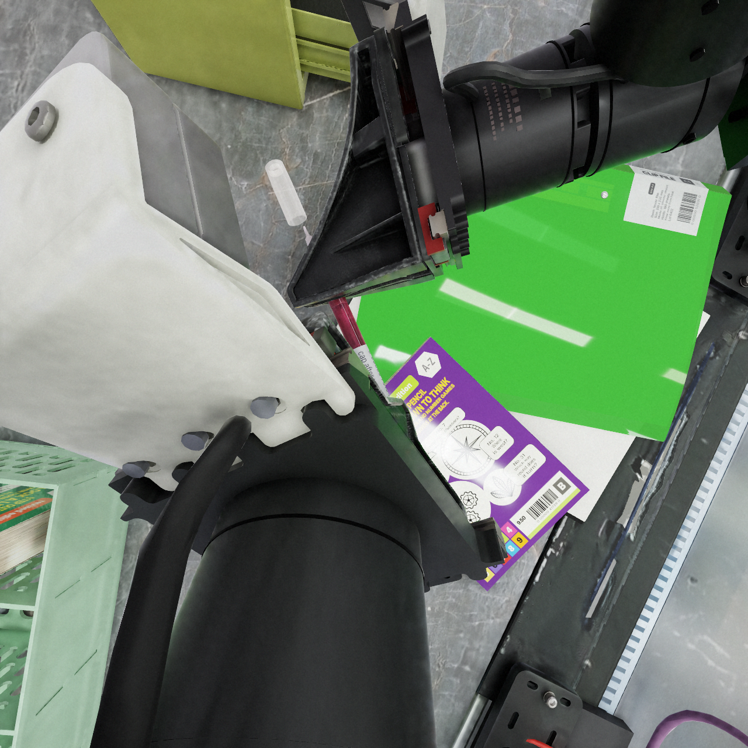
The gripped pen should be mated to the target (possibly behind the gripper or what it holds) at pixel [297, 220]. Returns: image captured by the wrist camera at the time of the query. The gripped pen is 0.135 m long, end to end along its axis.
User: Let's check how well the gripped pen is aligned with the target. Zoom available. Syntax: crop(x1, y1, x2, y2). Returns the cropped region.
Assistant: crop(260, 170, 360, 270)
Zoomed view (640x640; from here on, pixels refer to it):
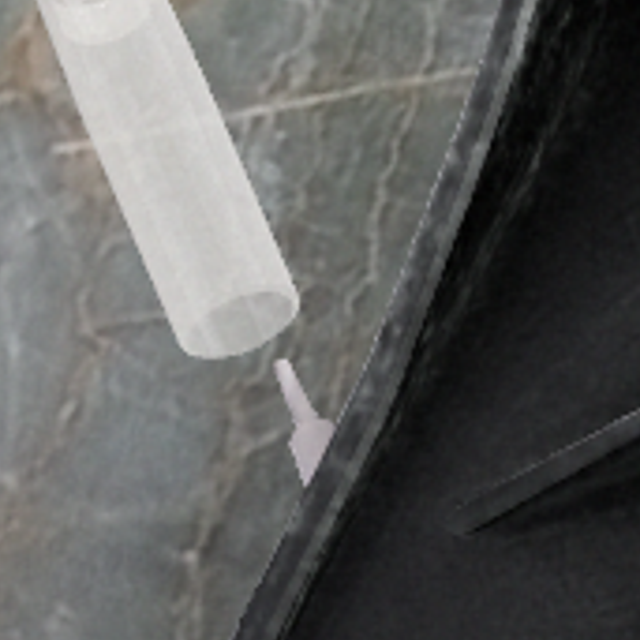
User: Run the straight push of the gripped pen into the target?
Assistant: Not yet. Shift the gripped pen 1.9 mm left. Then push it straight in.
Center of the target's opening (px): (240, 324)
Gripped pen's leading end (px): (280, 363)
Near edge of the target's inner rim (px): (229, 299)
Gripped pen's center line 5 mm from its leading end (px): (303, 413)
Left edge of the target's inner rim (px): (188, 346)
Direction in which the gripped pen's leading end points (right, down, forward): [-0.41, -0.91, 0.02]
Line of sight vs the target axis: 65°
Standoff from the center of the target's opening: 4.1 mm
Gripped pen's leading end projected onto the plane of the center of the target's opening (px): (262, 321)
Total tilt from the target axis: 1°
